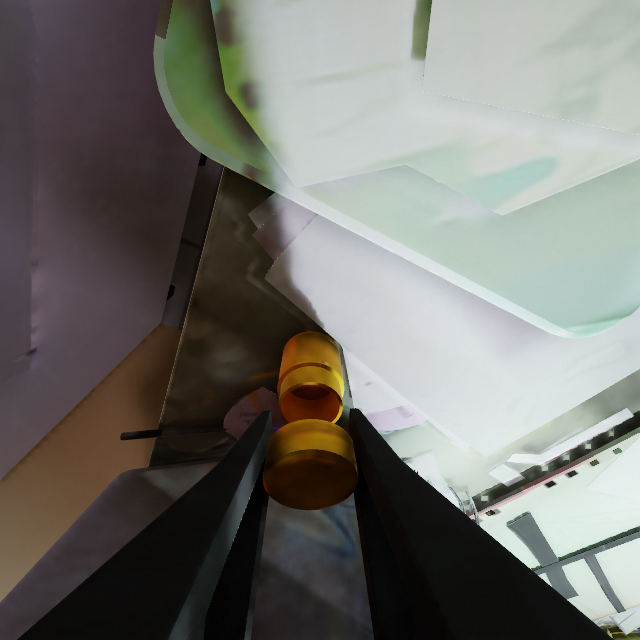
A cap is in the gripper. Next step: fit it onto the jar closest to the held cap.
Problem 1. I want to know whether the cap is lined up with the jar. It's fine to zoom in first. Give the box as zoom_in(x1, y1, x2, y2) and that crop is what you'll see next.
zoom_in(270, 360, 420, 510)
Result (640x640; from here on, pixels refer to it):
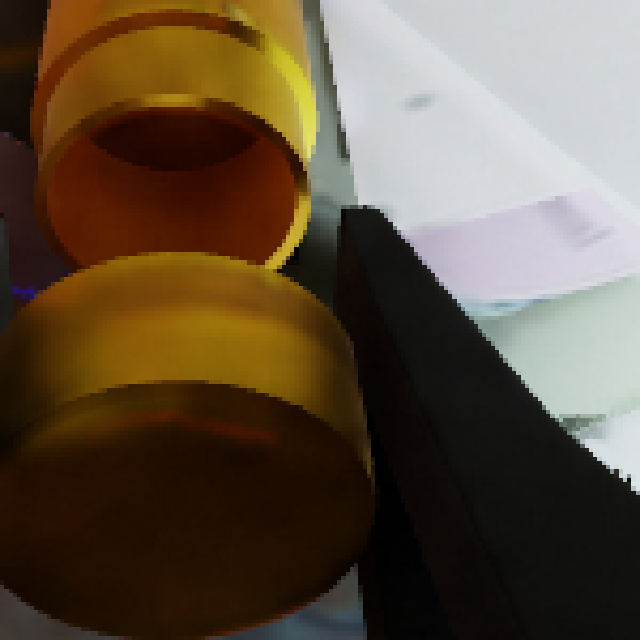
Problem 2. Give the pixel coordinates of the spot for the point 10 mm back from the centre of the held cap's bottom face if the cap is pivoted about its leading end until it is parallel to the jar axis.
(171,509)
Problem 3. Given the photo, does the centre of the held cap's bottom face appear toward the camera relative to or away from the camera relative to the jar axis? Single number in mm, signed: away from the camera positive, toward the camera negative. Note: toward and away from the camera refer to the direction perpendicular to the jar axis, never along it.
+2.4
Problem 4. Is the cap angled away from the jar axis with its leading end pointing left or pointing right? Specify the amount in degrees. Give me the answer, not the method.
1° left
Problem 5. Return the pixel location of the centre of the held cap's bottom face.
(173,388)
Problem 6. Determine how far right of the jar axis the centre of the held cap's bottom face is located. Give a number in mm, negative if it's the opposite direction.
+0.3
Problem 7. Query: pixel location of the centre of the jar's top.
(172,204)
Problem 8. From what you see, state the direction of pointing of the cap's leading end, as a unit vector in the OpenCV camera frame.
[-0.03, -0.45, 0.89]
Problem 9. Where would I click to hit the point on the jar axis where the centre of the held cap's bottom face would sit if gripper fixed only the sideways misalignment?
(170,366)
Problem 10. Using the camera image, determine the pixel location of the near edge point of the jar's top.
(174,92)
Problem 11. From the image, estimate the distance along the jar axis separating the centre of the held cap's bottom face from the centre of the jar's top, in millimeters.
17.4
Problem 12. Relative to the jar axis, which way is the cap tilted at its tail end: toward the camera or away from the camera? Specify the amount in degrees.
0°
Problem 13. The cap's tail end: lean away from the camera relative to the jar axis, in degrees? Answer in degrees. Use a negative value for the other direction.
0
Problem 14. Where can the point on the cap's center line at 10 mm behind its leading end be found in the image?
(173,509)
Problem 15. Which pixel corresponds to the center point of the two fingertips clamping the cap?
(174,266)
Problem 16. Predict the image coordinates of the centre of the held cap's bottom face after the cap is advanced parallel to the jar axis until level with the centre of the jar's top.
(175,224)
